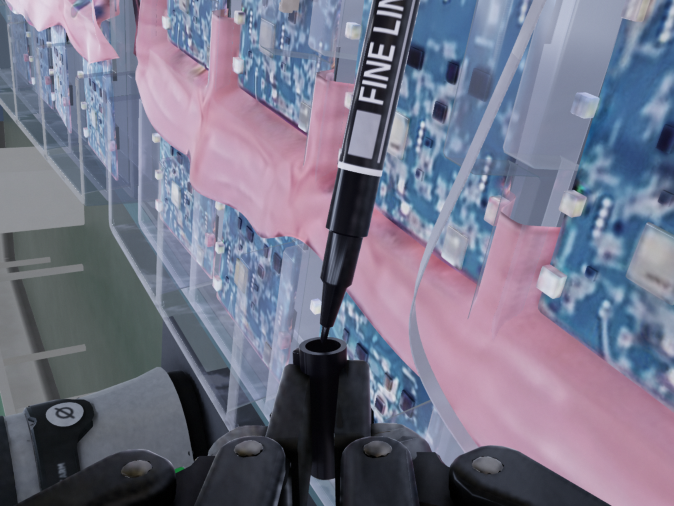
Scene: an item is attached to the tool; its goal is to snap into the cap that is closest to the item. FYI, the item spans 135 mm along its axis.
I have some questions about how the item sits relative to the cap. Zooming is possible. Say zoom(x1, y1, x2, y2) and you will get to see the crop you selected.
zoom(250, 230, 410, 390)
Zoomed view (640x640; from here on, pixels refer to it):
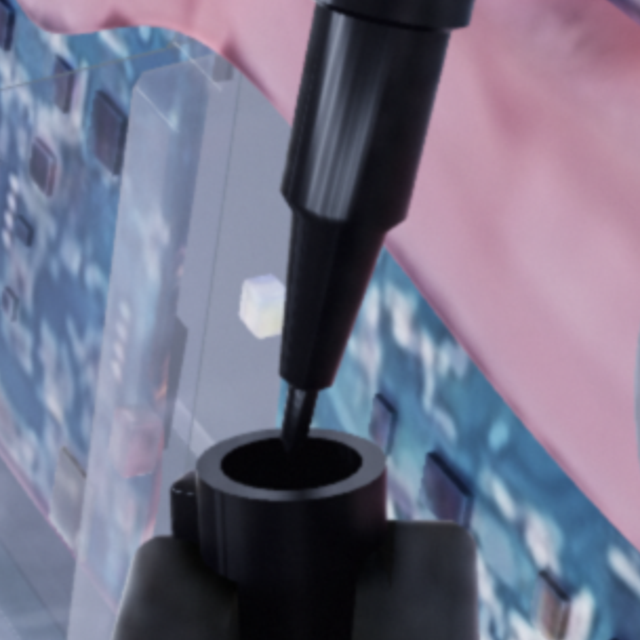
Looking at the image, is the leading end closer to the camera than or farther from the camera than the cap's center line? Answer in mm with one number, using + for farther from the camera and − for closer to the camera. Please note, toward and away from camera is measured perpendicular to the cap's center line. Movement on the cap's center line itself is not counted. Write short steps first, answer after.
Leading end at [290, 452], cap at [291, 464]
Gap along the axis ≈ 0.5 mm
Pushed straight in, it lands at [290, 461]
Its miss has a component of 3.3 px farther from the camera
Scale that way ≈ 6.97 px/mm
Offset = 3.3 / 6.97 = 0.5 mm
So: 0.5
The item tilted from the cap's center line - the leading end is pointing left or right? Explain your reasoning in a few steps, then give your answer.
Leading end at [290, 452]
20 mm back along its center line: [362, 118]
If it were straight, that would be at [280, 118]
The difference has a component of 82.8 px right
At about 17.93 px/mm, that's 82.8 / 17.93 = 4.6 mm
Its back end leans asin(4.6 / 20) = 13° that way, so its leading end points left
So: left
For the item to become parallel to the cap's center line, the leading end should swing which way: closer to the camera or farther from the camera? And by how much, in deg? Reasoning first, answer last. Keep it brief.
If it were straight, the item would be seen about 67° from end-on
It's seen about 72° from end-on
Its back end leans 72 - 67 = 5° farther from the camera, so its leading end points closer to the camera
So: farther, 5°
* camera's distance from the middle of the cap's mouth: 16.0 cm
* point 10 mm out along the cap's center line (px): [286, 300]
